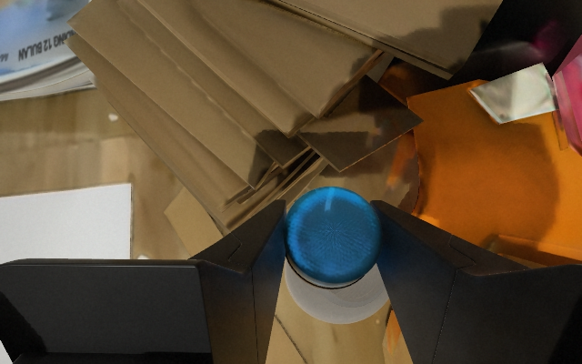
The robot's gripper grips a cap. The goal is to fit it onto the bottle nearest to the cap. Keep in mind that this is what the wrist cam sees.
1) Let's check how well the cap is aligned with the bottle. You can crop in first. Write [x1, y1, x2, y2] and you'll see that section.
[240, 170, 420, 350]
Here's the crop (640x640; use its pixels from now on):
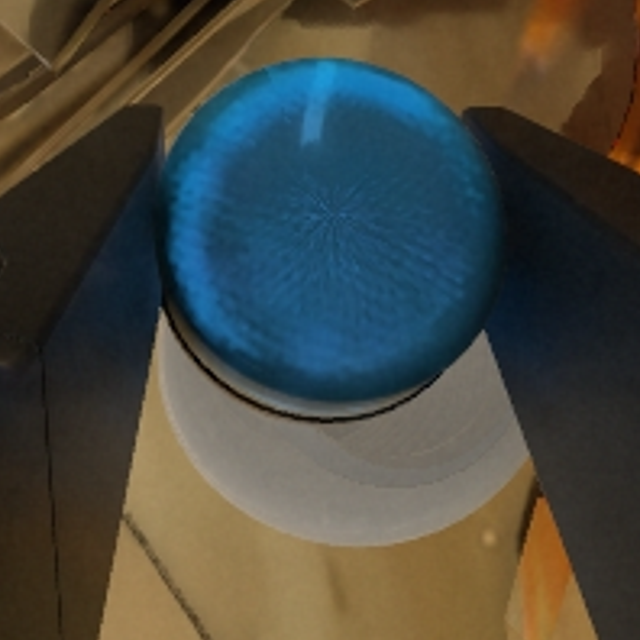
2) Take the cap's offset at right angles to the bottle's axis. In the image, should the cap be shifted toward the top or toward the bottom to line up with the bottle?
Toward the bottom
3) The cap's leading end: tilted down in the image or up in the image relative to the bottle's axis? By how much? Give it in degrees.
down, 12 degrees
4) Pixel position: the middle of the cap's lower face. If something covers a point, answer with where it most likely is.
x=312, y=258
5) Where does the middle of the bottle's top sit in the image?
x=402, y=346
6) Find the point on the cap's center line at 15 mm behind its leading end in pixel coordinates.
x=332, y=217
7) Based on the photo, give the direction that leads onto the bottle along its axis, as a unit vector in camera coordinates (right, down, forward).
[0.02, 0.22, 0.97]
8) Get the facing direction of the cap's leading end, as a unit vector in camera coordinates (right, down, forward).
[0.00, 0.42, 0.91]
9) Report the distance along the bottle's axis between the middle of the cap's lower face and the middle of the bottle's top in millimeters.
Hard to tell from nearly end-on: about 4 to 17 mm. A side view would settle it.
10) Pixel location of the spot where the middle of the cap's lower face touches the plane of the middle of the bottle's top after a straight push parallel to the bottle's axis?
x=299, y=261
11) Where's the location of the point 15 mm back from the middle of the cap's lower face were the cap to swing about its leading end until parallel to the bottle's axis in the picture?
x=330, y=254
